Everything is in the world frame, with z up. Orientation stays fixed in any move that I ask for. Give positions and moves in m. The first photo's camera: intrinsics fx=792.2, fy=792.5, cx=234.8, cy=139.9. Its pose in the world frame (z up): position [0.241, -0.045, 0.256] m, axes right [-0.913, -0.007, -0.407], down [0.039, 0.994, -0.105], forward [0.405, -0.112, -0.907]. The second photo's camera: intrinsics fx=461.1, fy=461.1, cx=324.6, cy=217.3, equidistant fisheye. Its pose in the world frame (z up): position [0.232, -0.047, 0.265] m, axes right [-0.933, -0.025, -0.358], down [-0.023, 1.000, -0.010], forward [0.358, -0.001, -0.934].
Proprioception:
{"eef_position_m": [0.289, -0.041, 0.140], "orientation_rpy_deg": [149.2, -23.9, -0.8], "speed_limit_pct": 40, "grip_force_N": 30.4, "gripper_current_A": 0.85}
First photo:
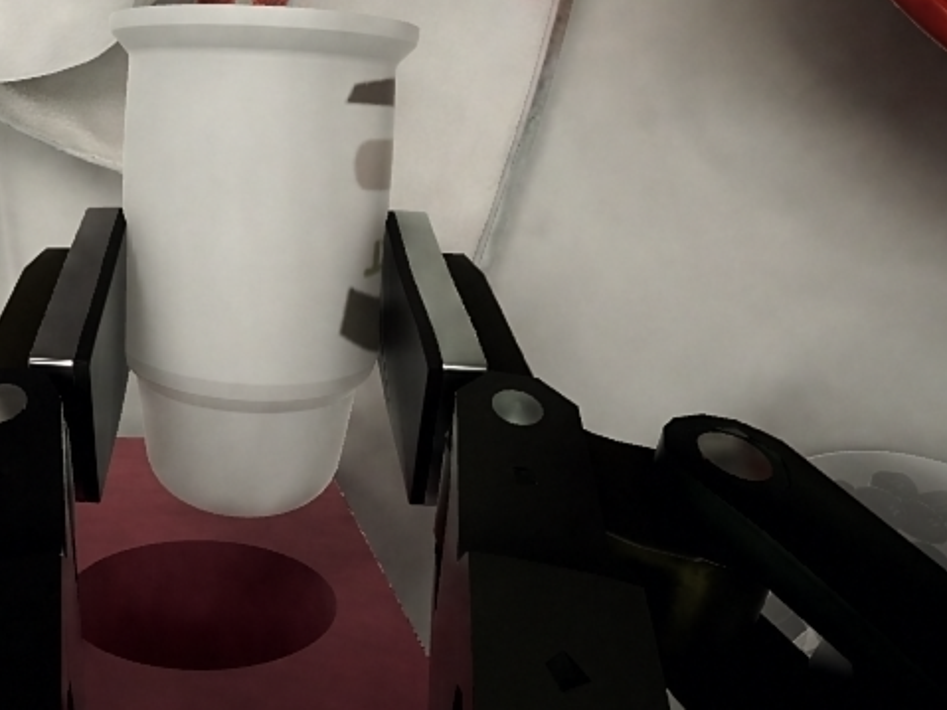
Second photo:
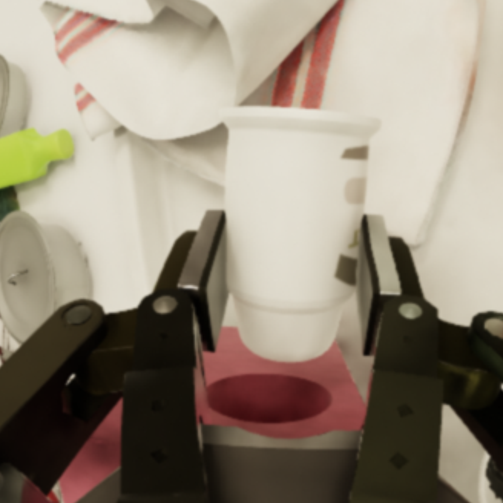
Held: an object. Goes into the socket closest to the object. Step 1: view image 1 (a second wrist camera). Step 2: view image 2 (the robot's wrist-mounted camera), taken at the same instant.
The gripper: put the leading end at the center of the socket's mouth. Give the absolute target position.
[0.296, -0.023, 0.139]
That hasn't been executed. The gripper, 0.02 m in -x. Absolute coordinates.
[0.269, -0.041, 0.140]
